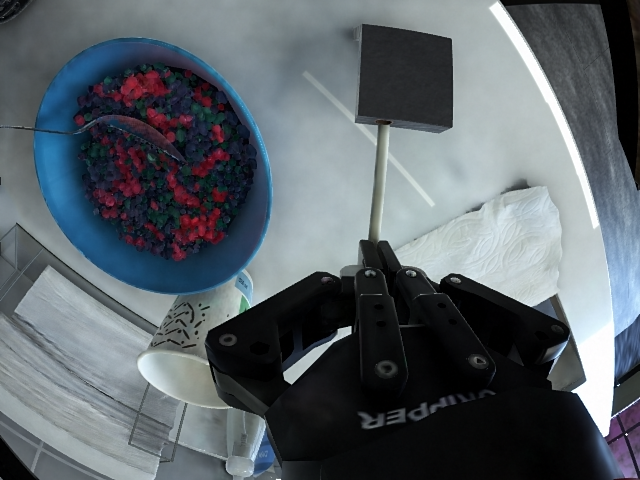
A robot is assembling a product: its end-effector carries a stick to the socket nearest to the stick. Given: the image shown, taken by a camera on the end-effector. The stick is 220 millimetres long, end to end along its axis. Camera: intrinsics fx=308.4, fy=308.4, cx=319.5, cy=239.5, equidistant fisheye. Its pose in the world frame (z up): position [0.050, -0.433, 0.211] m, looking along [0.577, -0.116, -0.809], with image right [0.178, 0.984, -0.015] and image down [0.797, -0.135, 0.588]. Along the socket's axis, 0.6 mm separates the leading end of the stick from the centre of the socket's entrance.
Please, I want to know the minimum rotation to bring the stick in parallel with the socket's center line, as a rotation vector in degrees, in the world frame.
[-2, -13, -2]

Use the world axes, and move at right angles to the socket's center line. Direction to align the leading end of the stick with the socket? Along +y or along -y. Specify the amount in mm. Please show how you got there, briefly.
Move right ≈ -0.2 mm, along [0.15, 0.97, 0.19]
Move to the far side ≈ -1.8 mm, along [0.47, 0.10, -0.88]
y: -0.2 × 0.97 + -1.8 × 0.1 = -0.4 mm
Answer: 0.4 mm -y

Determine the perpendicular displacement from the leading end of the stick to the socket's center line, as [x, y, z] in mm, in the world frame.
[-0.9, -0.3, 1.6]

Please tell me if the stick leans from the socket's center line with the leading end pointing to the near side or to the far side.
near side

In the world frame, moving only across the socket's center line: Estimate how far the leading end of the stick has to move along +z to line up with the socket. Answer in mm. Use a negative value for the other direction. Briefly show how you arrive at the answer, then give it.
Move right ≈ -0.2 mm, along [0.15, 0.97, 0.19]
Move to the far side ≈ -1.8 mm, along [0.47, 0.10, -0.88]
z: -0.2 × 0.19 + -1.8 × -0.88 = 1.5 mm
Answer: 1.5

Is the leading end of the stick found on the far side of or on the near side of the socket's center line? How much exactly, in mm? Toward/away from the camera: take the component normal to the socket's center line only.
1.8 mm to the far side

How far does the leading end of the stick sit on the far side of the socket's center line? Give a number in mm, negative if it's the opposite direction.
1.8
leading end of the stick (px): (383,123)
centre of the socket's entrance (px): (383,121)
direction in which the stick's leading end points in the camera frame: [0.03, -0.92, -0.40]
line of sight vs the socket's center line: 77 degrees
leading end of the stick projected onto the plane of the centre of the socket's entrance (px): (384,122)
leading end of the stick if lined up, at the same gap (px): (383,123)
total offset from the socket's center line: 1.8 mm
